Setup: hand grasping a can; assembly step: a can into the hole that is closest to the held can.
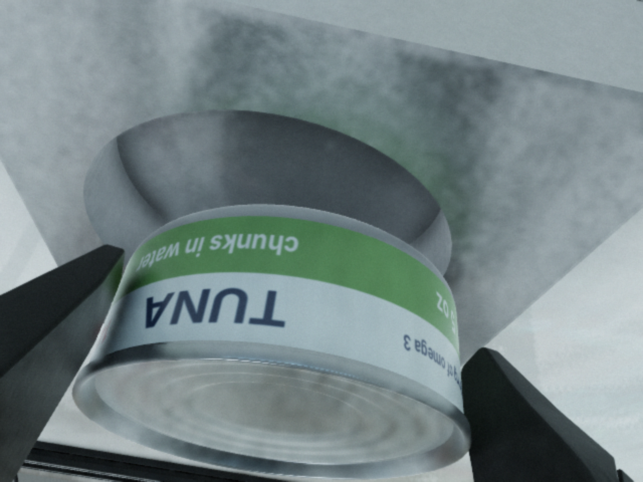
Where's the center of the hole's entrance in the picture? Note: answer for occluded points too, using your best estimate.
[268, 250]
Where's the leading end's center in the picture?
[292, 299]
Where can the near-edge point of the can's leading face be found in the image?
[315, 203]
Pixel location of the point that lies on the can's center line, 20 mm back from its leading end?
[281, 372]
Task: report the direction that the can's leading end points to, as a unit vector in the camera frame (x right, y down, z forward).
[0.10, -0.80, 0.59]
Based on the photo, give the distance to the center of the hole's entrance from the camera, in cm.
12.1 cm
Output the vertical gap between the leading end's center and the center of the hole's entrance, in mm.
3.6
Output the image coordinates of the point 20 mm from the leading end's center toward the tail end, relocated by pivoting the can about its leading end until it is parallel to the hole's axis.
[280, 372]
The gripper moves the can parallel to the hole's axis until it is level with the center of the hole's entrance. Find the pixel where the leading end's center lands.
[294, 287]
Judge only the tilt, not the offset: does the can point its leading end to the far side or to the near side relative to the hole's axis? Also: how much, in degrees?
1° to the far side
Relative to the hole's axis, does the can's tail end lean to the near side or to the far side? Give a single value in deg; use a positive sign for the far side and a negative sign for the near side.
-1
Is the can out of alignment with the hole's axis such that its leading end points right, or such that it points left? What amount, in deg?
1° left
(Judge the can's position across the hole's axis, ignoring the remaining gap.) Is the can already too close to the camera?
No
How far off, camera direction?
16.2 mm too far from the camera.
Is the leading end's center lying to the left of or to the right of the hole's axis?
right
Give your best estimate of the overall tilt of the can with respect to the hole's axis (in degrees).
2
